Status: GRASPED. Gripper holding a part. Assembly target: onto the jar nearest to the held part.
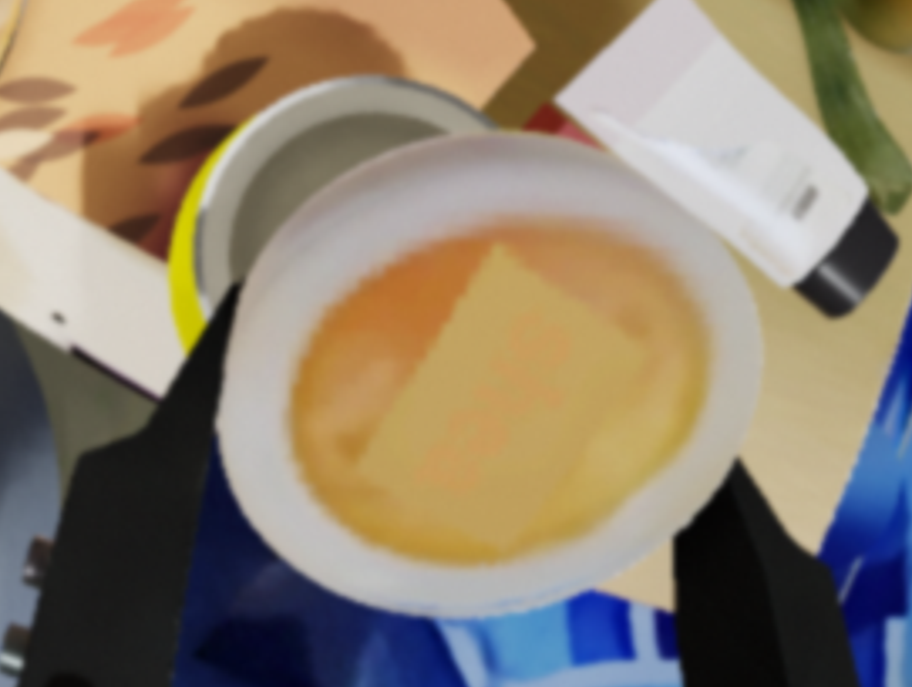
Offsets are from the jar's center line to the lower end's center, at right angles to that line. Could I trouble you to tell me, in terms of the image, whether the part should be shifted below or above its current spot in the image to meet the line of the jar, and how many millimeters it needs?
Above, 16.9 mm
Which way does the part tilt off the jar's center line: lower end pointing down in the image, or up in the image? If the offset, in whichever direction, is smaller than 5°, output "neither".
up
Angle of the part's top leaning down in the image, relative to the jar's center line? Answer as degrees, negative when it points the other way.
26
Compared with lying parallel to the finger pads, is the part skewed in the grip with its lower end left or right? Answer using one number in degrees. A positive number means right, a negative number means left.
0
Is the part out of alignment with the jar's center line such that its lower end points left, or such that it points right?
left
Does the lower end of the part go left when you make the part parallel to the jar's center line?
no
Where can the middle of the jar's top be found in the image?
(372,254)
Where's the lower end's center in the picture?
(483,371)
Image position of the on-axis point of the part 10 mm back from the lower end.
(499,412)
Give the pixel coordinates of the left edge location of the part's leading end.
(228,378)
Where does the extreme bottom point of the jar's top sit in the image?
(371,436)
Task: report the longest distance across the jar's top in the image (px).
366
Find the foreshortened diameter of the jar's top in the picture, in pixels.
355
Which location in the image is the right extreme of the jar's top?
(555,254)
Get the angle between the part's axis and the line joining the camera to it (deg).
34
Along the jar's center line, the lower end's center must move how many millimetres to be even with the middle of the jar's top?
Unclear from nearly end-on: about 22 to 36 mm. A side view would settle it.
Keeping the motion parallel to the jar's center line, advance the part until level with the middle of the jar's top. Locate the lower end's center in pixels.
(467,355)
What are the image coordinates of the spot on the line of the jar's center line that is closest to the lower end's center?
(367,248)
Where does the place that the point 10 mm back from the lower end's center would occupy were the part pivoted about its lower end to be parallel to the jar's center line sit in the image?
(492,380)
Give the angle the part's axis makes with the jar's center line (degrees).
26
